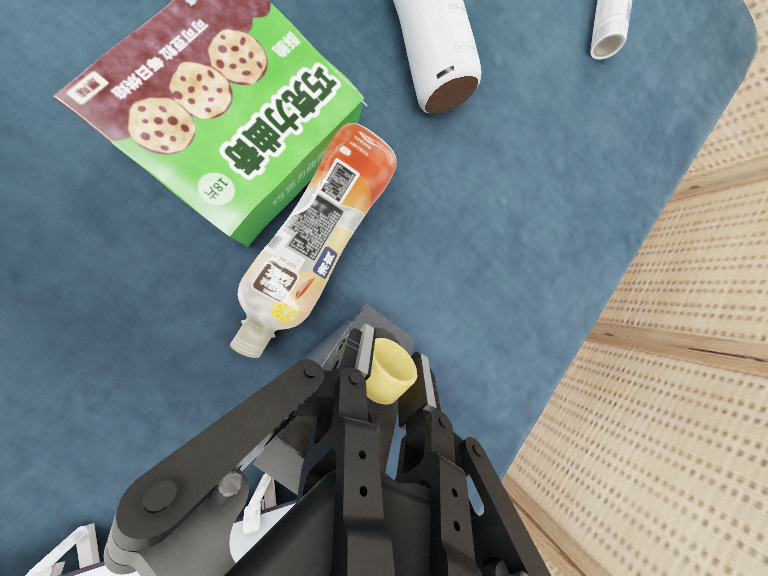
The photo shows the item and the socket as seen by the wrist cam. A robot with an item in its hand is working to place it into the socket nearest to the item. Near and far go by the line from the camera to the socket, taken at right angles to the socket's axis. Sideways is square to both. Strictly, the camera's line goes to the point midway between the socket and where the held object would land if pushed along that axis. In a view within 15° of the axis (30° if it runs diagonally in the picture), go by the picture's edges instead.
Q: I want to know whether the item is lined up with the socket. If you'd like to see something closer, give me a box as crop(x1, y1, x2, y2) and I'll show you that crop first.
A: crop(280, 330, 420, 470)
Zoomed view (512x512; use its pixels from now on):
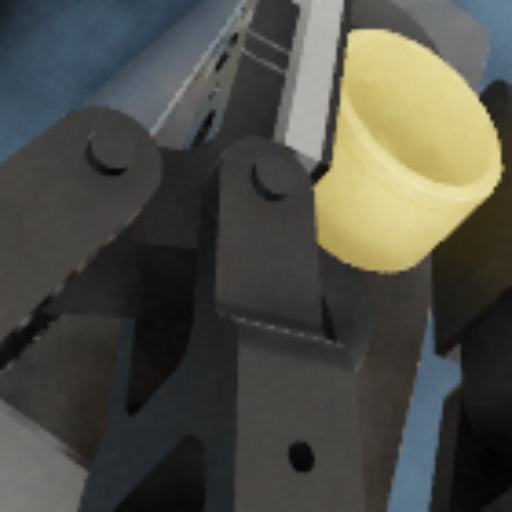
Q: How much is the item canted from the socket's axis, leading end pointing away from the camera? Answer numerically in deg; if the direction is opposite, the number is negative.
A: -3
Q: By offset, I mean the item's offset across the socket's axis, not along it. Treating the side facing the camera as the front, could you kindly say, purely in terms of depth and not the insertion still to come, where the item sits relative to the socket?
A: Behind it
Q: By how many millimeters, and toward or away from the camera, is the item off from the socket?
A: 5 mm away from the camera.
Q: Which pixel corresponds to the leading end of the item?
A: [350, 184]
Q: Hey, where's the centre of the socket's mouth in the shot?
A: [290, 290]
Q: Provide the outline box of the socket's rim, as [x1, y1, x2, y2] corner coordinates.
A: [201, 200, 372, 395]
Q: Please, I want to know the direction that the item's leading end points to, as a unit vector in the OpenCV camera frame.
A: [-0.55, 0.75, 0.38]
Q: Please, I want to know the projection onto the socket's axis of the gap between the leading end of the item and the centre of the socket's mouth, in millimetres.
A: 20 mm
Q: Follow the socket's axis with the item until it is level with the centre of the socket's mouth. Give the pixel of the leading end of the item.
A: [286, 250]
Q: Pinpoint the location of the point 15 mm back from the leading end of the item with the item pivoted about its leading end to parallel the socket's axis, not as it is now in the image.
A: [405, 128]
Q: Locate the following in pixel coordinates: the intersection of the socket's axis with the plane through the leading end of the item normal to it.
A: [356, 224]
